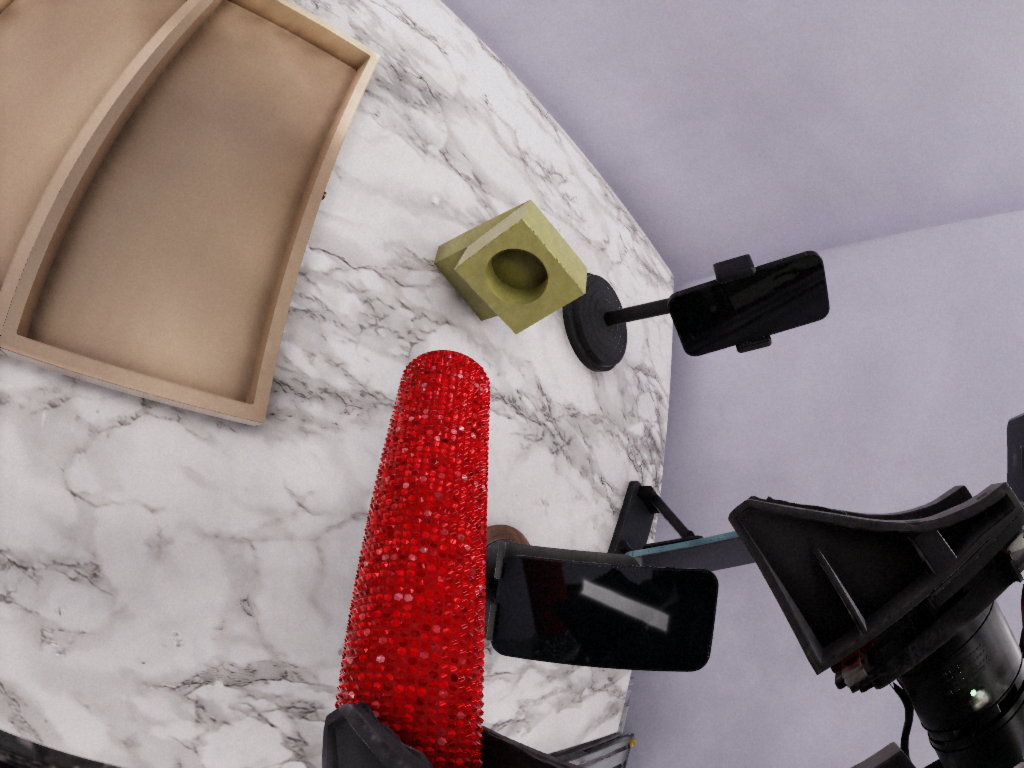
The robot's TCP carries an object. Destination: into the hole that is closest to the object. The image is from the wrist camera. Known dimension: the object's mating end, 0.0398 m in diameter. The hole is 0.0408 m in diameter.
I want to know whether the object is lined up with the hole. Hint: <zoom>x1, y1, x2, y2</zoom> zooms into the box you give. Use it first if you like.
<zoom>130, 50, 740, 660</zoom>
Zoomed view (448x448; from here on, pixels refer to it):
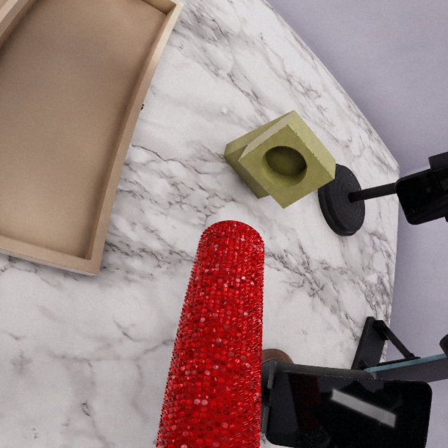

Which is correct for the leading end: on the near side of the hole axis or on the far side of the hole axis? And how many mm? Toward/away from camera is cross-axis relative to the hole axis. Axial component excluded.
near side, 2 mm

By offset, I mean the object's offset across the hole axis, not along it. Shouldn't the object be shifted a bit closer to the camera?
No

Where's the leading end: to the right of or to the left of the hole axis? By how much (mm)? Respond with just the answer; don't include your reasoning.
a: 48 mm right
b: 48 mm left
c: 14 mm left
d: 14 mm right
c

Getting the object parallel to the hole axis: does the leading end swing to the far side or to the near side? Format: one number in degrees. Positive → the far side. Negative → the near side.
-4

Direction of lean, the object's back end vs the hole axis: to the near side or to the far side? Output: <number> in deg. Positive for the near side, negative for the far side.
4

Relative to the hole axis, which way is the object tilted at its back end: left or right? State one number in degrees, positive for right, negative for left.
10

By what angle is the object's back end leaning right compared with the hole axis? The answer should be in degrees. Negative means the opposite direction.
10

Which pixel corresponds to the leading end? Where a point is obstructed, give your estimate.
(232, 244)

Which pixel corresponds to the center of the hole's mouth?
(283, 167)

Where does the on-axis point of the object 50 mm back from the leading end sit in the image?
(223, 310)

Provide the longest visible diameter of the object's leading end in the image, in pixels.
62 px

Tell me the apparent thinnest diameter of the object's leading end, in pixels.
46 px

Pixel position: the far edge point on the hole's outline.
(276, 185)

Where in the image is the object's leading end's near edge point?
(240, 220)

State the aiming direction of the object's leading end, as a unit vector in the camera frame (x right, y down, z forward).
[-0.01, -0.66, 0.75]

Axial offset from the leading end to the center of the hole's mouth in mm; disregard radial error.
112 mm

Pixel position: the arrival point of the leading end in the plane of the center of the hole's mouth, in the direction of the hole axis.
(269, 158)

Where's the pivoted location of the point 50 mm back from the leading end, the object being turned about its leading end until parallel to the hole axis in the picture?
(205, 309)

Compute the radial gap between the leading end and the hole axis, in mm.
15 mm
